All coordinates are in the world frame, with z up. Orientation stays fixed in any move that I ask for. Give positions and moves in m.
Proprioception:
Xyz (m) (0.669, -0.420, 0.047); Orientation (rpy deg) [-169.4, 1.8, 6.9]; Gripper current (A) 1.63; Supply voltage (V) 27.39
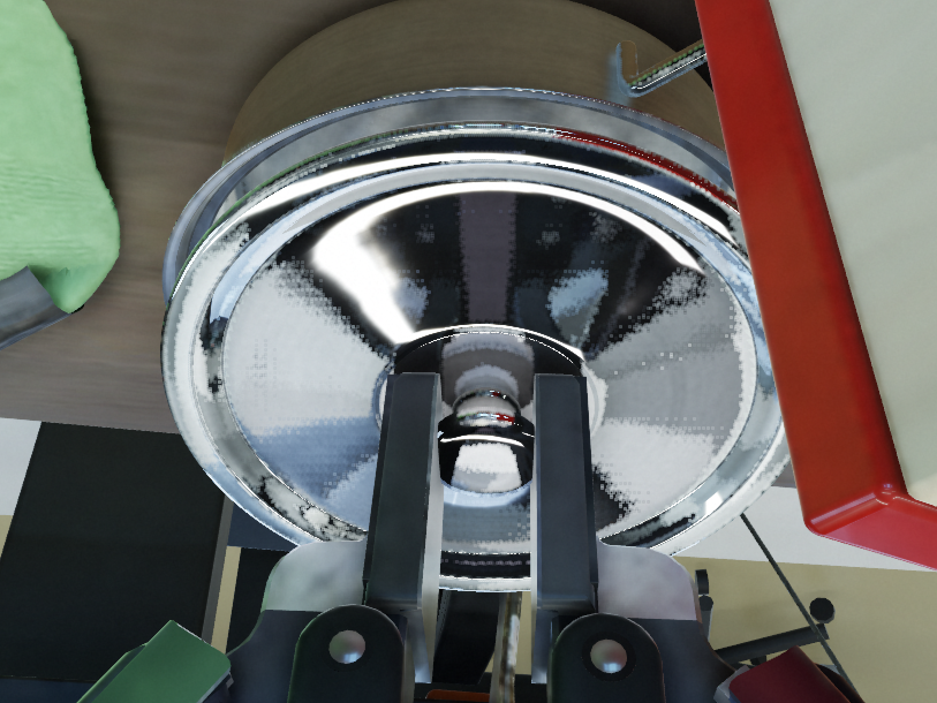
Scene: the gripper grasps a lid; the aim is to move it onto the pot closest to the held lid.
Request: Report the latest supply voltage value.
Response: 27.39 V
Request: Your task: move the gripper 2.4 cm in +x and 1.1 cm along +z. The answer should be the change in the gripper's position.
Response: (0.024, 0.000, 0.011)
